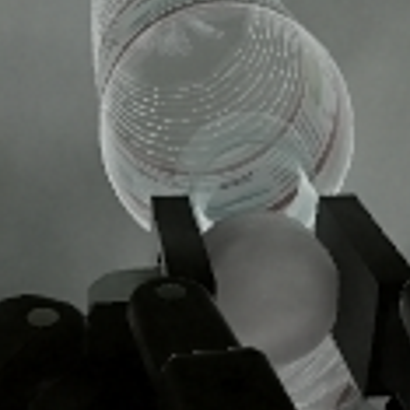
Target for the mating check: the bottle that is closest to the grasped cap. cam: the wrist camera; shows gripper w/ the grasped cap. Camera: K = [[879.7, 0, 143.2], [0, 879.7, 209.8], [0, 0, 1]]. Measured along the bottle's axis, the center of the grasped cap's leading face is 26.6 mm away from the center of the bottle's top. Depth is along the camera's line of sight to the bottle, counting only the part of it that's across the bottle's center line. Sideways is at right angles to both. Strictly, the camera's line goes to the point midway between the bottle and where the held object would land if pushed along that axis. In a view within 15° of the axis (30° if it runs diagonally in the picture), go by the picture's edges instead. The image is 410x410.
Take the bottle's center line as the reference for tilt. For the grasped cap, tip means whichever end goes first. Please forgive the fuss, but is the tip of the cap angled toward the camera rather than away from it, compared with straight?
No
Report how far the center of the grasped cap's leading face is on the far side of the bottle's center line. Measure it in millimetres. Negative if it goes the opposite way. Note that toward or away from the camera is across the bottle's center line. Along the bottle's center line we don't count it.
+3
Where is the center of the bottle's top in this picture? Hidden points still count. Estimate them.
(252, 196)
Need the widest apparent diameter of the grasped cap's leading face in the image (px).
147
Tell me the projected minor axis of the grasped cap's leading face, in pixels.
137
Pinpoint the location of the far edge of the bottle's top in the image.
(272, 249)
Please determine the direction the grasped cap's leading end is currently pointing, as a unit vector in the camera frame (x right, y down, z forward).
[-0.07, -0.24, 0.97]
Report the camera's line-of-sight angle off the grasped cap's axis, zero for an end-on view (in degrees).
22
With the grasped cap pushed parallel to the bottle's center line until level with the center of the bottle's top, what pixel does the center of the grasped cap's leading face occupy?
(232, 216)
